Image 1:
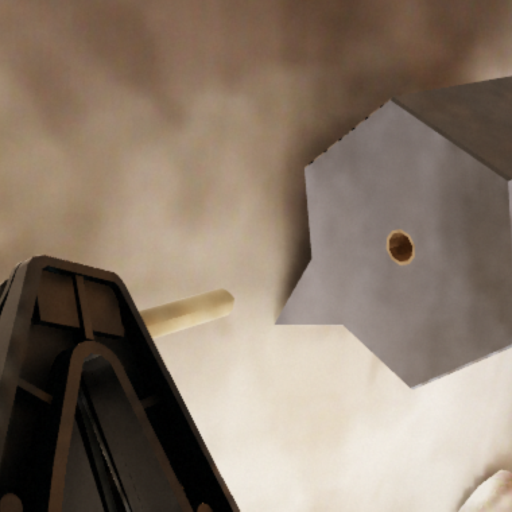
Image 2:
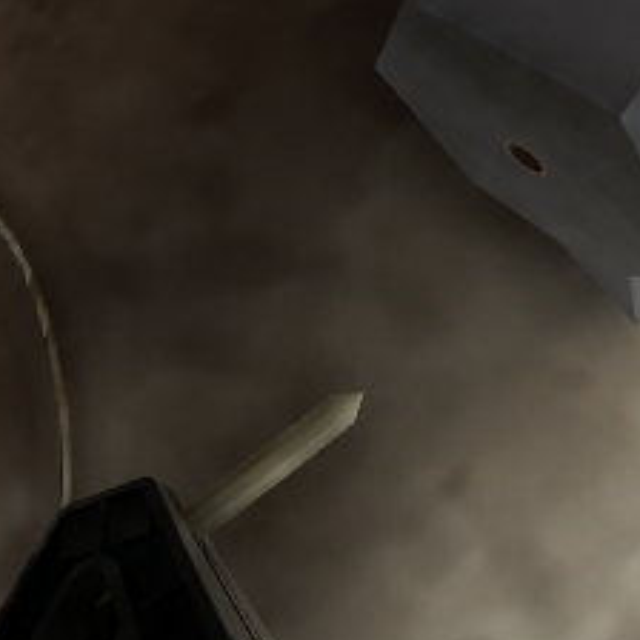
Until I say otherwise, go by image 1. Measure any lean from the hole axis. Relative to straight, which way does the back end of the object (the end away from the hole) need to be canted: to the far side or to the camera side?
Far side
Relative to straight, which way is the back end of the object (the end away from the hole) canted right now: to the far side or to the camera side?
Camera side
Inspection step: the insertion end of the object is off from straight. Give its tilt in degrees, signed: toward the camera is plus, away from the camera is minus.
-15°
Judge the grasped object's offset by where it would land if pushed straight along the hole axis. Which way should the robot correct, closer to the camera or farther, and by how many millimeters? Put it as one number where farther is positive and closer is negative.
-4.1 mm
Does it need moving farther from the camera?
No.
